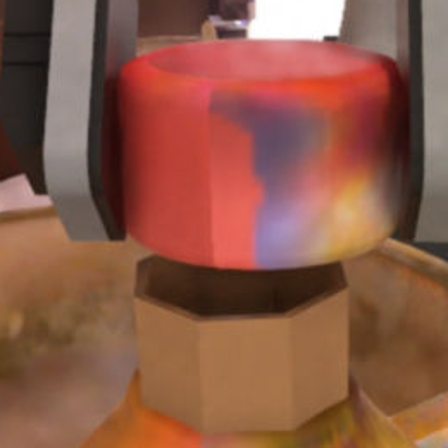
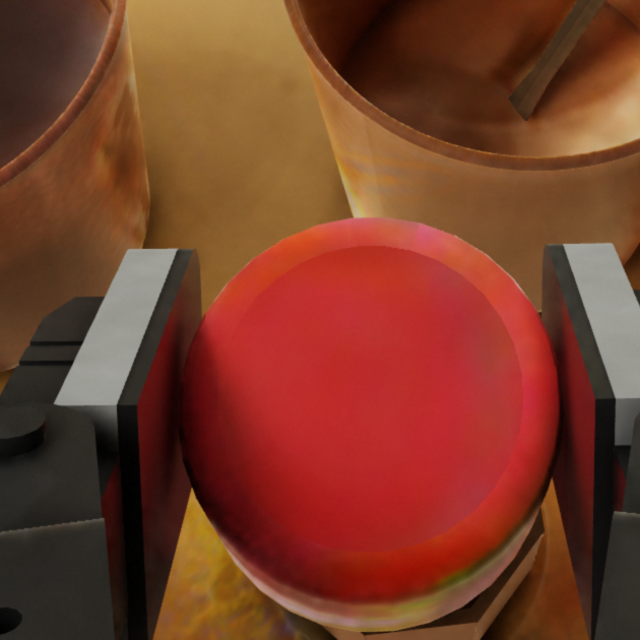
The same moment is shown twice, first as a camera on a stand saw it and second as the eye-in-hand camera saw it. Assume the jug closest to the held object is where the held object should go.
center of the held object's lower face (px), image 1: (262, 226)
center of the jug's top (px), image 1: (239, 273)
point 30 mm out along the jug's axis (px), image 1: (233, 53)
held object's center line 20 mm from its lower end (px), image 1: (259, 73)
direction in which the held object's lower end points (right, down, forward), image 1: [0.01, 0.93, 0.38]
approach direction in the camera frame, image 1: [0.01, 0.90, 0.44]
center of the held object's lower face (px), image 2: (374, 446)
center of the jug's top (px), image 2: (406, 489)
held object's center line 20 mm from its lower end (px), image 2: (371, 396)
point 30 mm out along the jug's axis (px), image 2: (407, 396)
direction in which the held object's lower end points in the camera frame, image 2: [-0.01, 0.50, 0.87]
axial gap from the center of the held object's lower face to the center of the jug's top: 7.7 mm
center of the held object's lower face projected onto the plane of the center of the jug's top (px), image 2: (375, 468)
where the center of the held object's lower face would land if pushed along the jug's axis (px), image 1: (263, 280)

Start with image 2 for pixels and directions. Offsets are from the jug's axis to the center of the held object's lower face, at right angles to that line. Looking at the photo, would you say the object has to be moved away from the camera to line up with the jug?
No

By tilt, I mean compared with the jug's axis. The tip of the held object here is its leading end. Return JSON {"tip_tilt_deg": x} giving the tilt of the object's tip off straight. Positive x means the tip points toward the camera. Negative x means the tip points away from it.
{"tip_tilt_deg": -4}

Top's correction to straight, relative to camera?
4° away from the camera.

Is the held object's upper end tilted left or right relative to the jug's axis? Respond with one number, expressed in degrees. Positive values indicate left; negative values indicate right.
0
